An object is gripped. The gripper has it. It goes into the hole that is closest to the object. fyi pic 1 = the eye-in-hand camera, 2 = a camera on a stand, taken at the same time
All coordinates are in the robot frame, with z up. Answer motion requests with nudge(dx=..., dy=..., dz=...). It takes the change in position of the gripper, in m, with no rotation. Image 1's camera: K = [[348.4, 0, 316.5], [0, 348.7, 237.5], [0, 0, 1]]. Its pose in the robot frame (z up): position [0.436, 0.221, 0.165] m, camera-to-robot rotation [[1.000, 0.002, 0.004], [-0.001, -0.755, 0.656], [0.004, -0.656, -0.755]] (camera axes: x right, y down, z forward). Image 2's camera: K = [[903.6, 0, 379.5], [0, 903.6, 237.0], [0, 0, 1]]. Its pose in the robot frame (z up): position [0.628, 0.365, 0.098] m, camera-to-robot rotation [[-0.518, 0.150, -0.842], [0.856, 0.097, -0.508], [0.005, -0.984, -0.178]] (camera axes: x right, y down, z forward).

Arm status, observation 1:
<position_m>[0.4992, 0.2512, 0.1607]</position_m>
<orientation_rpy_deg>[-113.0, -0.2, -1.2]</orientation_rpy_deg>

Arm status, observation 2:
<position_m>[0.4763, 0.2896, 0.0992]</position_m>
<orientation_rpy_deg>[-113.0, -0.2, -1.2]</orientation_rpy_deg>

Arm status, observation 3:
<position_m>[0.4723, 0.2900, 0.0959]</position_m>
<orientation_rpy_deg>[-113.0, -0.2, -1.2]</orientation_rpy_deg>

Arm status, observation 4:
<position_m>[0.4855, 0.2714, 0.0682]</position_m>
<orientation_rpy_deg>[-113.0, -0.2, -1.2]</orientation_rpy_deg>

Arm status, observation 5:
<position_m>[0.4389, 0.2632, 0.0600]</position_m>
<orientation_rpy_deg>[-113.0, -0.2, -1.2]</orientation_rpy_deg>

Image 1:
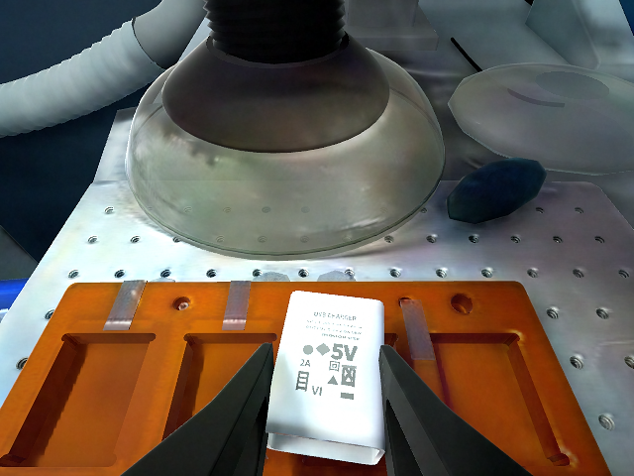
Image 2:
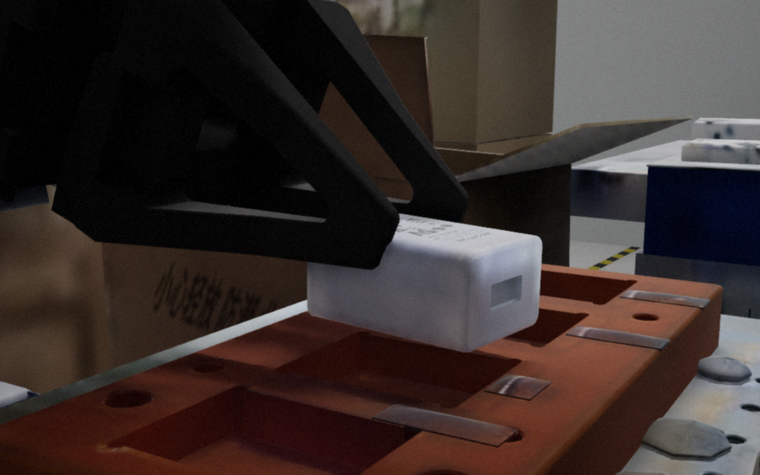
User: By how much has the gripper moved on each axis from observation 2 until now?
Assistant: [-0.0374, -0.0264, -0.0392]
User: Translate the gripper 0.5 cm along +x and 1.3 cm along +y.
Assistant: nudge(dx=0.0050, dy=0.0130, dz=0.0000)
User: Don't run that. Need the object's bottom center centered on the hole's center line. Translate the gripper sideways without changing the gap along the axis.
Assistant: nudge(dx=0.0104, dy=-0.0004, dz=0.0000)
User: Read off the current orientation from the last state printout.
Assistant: [-113.0, -0.2, -1.2]
